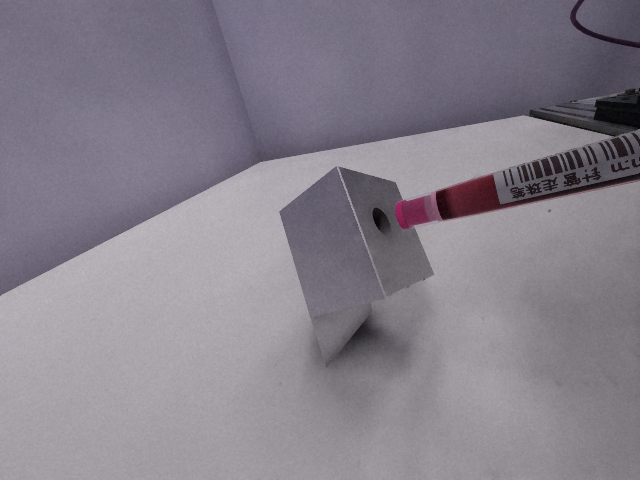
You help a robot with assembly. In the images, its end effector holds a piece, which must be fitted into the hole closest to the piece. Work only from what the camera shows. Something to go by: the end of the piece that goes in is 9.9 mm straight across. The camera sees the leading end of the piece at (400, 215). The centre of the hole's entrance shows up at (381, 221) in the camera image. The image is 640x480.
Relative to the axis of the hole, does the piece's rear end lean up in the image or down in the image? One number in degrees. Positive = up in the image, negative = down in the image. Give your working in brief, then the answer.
Leading end at (400, 215)
30 mm back along its center line: (511, 187)
If it were straight, that would be at (503, 165)
The difference has a component of 23.9 px down in the image
At about 3.88 px/mm, that's 23.9 / 3.88 = 6.2 mm
Its rear end leans asin(6.2 / 30) = 12° that way, so its leading end points up in the image
So: -12
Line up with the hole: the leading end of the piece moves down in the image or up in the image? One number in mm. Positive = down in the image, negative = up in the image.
-1.3
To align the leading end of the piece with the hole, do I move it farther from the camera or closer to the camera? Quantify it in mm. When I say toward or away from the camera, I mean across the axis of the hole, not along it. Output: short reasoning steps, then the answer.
Leading end at (400, 215), hole at (381, 221)
Gap along the axis ≈ 11.1 mm
Pushed straight in, it lands at (373, 229)
Its miss has a component of 11.0 px closer to the camera
Scale that way ≈ 1.21 px/mm
Offset = 11.0 / 1.21 = 9.1 mm
So: 9.1 mm farther
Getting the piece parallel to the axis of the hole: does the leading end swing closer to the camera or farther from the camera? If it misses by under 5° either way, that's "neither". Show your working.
If it were straight, the piece would be seen about 69° from end-on
It's seen about 70° from end-on
Its rear end leans 70 - 69 = 1° farther from the camera, so its leading end points closer to the camera
So: neither
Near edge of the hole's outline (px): (375, 224)
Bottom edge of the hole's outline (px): (388, 234)
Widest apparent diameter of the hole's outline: 30 px
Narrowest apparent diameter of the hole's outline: 14 px
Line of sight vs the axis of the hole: 64°
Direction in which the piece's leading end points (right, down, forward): [-0.76, 0.18, 0.63]
